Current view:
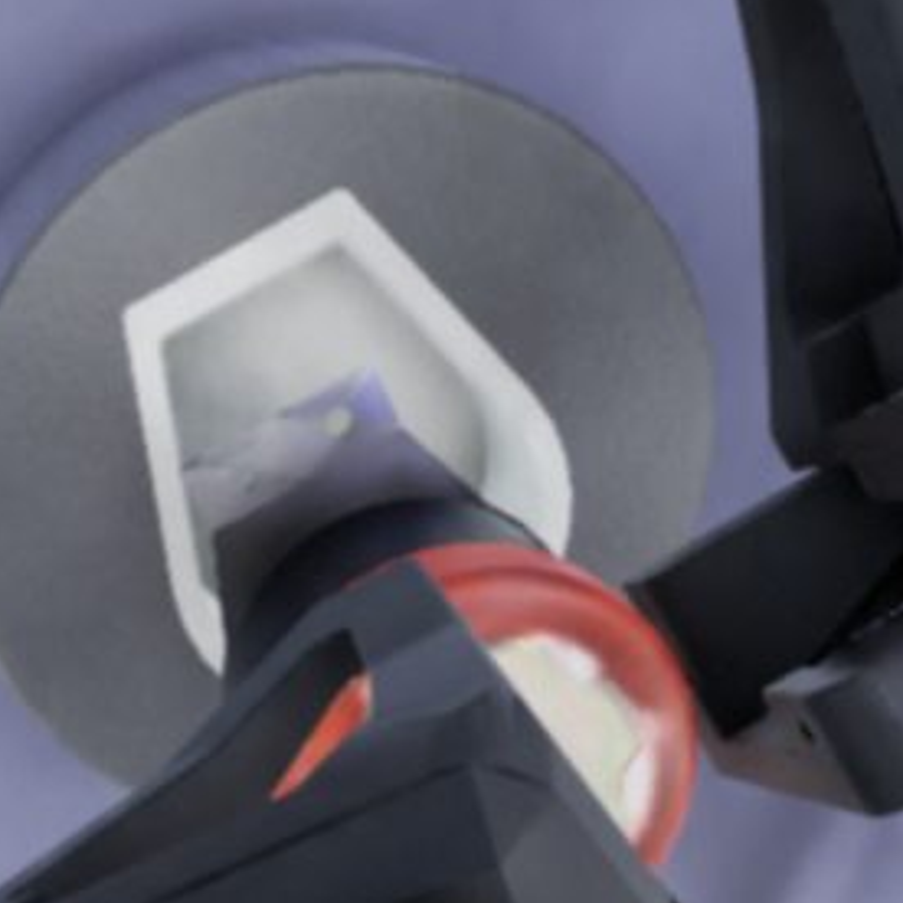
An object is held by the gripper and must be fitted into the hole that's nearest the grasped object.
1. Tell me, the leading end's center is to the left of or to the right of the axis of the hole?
Left
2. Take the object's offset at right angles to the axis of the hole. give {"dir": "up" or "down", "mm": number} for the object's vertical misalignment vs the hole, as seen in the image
{"dir": "down", "mm": 8}
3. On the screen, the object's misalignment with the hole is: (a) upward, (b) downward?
(b) downward
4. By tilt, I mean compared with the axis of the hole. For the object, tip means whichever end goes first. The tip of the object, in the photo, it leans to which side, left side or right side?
right
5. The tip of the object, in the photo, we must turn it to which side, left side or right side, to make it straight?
left
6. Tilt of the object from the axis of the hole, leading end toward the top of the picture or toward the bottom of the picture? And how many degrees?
Down, 5.4°
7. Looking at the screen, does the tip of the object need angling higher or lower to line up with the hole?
Higher
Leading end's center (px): (381, 625)
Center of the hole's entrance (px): (351, 491)
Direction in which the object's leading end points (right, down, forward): [-0.18, -0.38, 0.91]
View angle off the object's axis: 24.1°
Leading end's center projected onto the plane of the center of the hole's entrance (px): (323, 544)
